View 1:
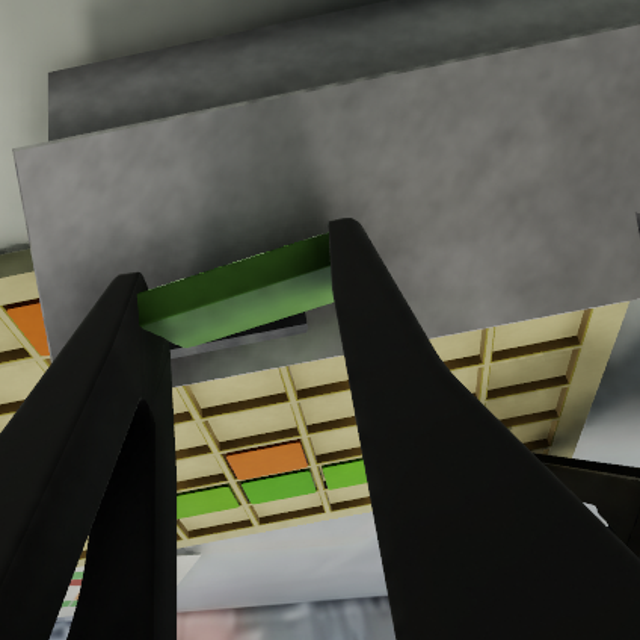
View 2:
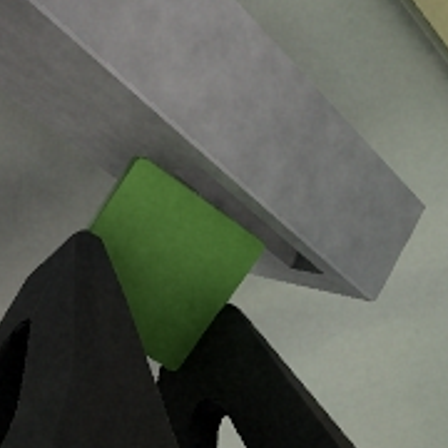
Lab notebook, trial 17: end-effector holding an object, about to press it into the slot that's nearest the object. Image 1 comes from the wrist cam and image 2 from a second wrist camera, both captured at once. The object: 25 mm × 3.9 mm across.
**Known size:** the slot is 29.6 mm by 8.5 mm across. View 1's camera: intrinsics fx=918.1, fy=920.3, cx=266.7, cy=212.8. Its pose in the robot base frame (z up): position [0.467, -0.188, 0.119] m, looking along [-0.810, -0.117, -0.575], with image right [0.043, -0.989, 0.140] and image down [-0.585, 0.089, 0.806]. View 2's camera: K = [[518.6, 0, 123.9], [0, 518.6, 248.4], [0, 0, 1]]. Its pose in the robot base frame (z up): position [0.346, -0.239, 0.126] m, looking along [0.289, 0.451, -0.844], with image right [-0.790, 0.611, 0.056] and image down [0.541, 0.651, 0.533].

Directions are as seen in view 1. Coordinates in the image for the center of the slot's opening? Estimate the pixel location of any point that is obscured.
[201, 322]
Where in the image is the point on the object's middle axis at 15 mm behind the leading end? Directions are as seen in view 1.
[248, 292]
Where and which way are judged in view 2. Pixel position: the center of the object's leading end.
[203, 199]
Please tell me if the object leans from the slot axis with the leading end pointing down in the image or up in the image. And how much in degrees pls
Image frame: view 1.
Down, 12 degrees
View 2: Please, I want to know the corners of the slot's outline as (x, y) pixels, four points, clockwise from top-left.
[171, 170], [201, 167], [326, 275], [290, 268]
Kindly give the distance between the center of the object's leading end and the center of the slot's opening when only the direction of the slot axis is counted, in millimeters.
1.9 mm
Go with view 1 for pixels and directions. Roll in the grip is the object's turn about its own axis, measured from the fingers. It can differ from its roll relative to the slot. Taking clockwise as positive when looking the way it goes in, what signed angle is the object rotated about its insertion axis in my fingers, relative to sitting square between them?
-9°
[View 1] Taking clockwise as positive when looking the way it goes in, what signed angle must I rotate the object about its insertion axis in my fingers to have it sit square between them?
9°
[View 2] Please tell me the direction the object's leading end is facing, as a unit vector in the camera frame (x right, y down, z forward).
[0.56, -0.82, -0.08]
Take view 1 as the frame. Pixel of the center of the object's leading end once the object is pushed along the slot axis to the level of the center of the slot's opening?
[266, 308]
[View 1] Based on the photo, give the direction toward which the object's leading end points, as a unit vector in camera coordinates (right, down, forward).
[0.14, 0.24, 0.96]
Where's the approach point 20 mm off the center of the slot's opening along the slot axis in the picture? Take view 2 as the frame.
[187, 332]
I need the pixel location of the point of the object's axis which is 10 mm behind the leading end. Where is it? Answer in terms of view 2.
[166, 253]
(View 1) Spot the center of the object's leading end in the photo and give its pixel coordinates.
[266, 309]
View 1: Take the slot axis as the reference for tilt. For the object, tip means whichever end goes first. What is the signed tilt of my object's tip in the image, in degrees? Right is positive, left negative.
5°
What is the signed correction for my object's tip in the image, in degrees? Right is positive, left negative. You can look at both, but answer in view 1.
-5°
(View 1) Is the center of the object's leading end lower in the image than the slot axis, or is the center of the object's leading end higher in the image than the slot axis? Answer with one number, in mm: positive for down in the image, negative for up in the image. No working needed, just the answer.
-2.0
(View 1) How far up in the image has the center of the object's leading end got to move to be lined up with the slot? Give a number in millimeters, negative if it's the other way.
-2.0
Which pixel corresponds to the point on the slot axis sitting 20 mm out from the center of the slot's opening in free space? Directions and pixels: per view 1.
[180, 336]
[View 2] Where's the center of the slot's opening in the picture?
[251, 224]
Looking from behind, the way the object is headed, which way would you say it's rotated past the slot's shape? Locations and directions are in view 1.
Counterclockwise.
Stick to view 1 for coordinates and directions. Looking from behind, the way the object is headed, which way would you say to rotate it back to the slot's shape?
Clockwise.
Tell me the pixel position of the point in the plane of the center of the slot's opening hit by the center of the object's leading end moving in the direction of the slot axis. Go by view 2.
[209, 189]
